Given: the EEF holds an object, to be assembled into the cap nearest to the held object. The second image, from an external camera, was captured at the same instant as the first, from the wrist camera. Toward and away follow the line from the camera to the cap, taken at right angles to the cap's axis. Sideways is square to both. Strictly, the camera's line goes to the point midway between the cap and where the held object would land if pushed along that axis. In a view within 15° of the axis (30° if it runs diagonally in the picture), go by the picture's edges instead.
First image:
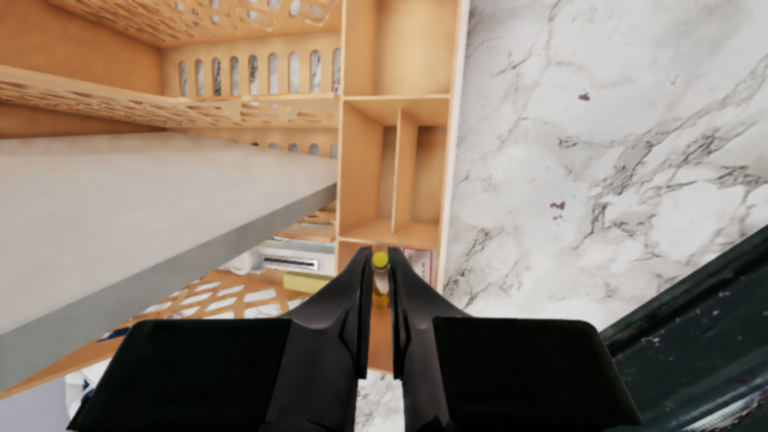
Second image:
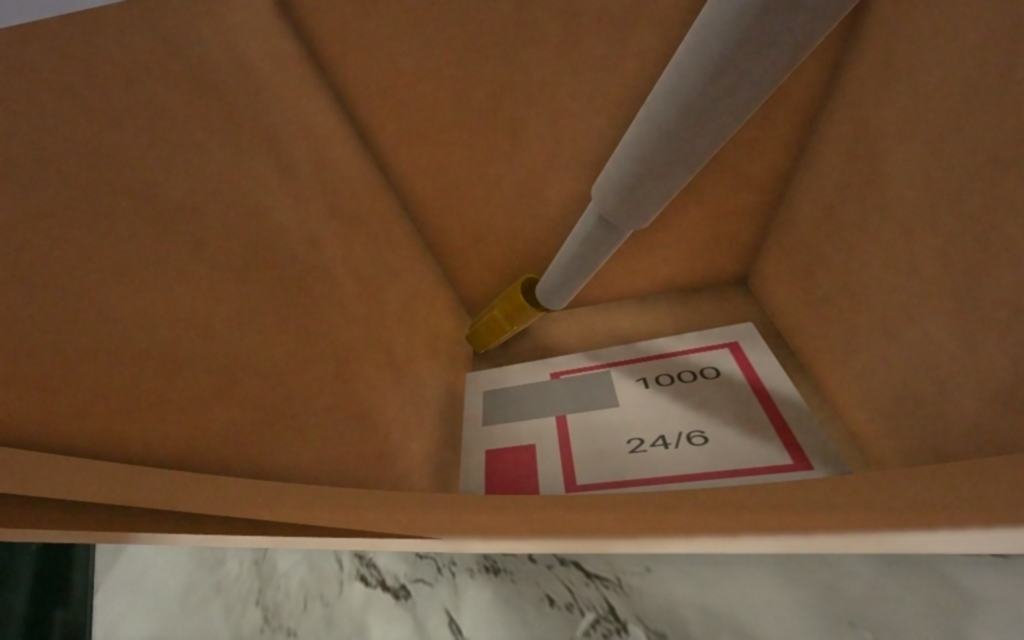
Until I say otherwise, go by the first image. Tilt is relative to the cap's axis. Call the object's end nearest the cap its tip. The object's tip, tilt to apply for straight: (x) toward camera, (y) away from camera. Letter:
x
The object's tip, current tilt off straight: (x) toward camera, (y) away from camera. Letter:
y
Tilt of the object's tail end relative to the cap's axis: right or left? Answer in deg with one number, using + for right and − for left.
-1.9
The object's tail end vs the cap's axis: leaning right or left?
Left
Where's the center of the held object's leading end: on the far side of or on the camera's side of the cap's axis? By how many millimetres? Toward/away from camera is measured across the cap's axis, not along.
Far side, 0.6 mm
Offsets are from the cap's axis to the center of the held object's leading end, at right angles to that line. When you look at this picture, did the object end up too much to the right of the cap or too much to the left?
right
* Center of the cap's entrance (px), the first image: (380, 291)
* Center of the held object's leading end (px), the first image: (383, 288)
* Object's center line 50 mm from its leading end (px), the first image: (382, 277)
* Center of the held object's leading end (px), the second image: (552, 294)
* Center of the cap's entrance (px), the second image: (536, 292)
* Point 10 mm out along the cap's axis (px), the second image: (563, 271)
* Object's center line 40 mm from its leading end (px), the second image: (701, 100)
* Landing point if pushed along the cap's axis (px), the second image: (539, 303)
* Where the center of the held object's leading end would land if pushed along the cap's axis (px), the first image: (383, 291)
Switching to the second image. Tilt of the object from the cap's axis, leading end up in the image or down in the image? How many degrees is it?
Down, 10.4°
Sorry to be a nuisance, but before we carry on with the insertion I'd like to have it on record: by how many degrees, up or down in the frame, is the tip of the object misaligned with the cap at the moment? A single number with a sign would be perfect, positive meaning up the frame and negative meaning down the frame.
-10.4°
